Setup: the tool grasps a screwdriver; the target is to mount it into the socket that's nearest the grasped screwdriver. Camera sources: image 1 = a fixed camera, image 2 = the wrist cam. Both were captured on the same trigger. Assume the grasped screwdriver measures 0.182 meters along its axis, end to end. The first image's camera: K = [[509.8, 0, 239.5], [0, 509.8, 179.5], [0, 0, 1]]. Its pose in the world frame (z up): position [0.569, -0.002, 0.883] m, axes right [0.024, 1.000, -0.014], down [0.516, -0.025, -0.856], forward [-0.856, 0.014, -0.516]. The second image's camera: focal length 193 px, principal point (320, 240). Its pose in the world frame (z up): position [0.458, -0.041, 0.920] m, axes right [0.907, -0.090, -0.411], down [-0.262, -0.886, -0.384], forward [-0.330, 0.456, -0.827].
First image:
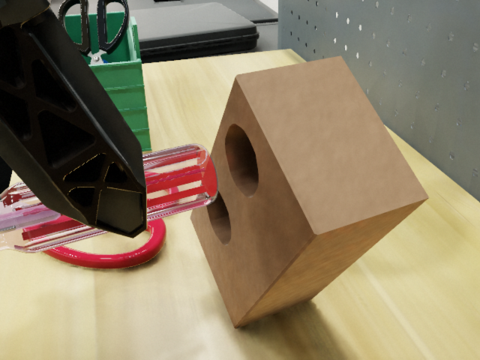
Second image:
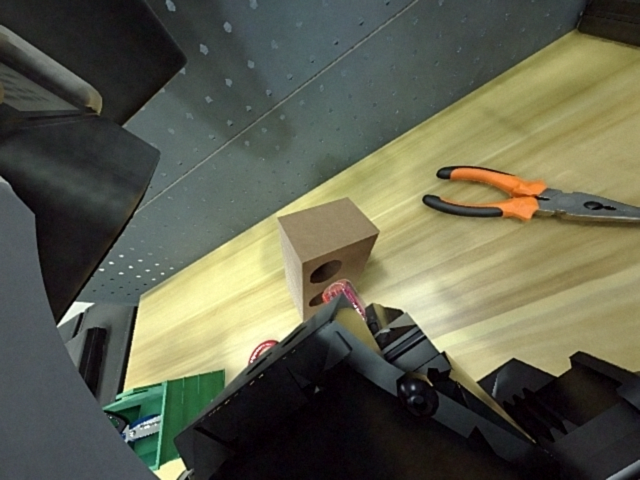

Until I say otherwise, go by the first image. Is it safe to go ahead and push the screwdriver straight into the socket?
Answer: Yes. It's lined up and straight, so push it straight in.
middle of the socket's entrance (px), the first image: (241, 161)
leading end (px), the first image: (208, 172)
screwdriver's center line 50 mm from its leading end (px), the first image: (62, 209)
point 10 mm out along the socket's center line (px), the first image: (215, 167)
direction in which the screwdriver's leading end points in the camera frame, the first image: [0.89, -0.24, 0.38]
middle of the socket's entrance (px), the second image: (326, 272)
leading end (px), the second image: (334, 287)
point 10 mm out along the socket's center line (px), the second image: (333, 283)
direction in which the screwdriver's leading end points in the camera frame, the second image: [-0.47, -0.69, 0.56]
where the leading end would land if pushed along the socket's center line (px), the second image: (326, 273)
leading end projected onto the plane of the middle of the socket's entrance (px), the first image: (240, 164)
